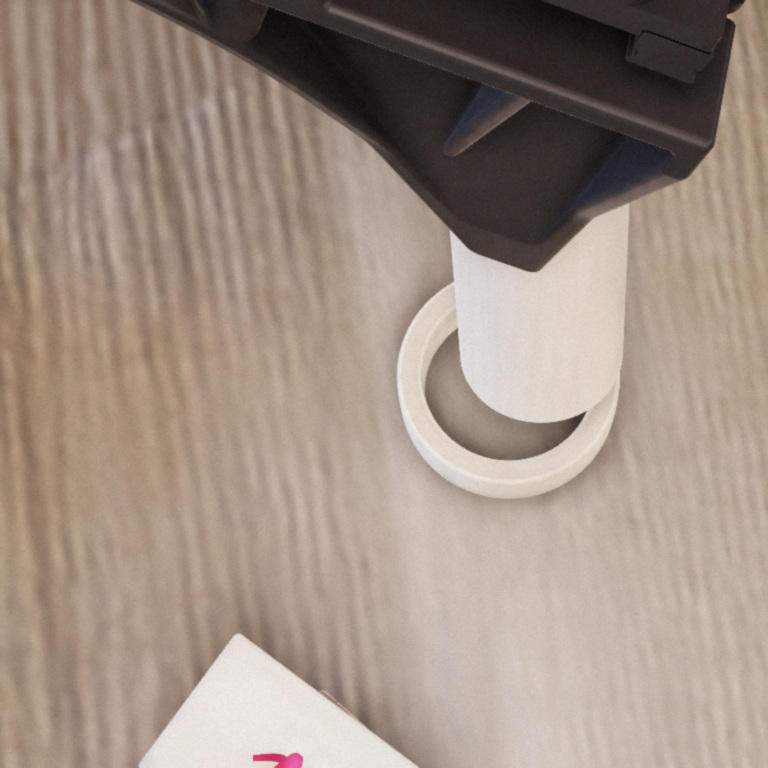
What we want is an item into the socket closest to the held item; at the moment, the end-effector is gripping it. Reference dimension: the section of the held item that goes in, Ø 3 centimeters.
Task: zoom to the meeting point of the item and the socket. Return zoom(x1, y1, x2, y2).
zoom(360, 210, 740, 590)
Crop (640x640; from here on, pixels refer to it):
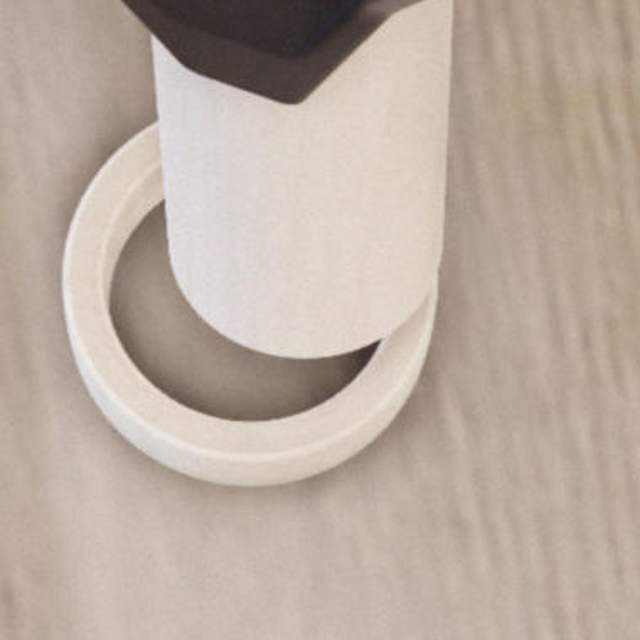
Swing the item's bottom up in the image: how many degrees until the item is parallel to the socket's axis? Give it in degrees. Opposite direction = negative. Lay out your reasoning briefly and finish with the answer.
Bottom at (305, 238)
20 mm back along its center line: (304, 142)
If it were straight, that would be at (309, 190)
The difference has a component of 49.9 px up in the image
At about 9.2 px/mm, that's 49.9 / 9.2 = 5.4 mm
Its top leans asin(5.4 / 20) = 16° that way, so its bottom points down in the image
So: 16
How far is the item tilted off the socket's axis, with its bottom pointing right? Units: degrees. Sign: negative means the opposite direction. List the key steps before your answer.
Bottom at (305, 238)
20 mm back along its center line: (304, 142)
If it were straight, that would be at (309, 190)
The difference has a component of 3.9 px left
At about 9.57 px/mm, that's 3.9 / 9.57 = 0.4 mm
Its top leans asin(0.4 / 20) = 1° that way, so its bottom points right
So: 1
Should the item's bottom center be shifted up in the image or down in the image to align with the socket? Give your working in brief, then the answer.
Bottom at (305, 238), socket at (249, 276)
Gap along the axis ≈ 9.4 mm
Pushed straight in, it lands at (303, 259)
Its miss has a component of 16.1 px up in the image
Scale that way ≈ 8.66 px/mm
Offset = 16.1 / 8.66 = 1.9 mm
So: Down
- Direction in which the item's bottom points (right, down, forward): [0.07, 0.49, 0.87]
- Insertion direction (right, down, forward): [0.05, 0.24, 0.97]
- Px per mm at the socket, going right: 8.9
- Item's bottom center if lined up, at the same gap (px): (249, 255)
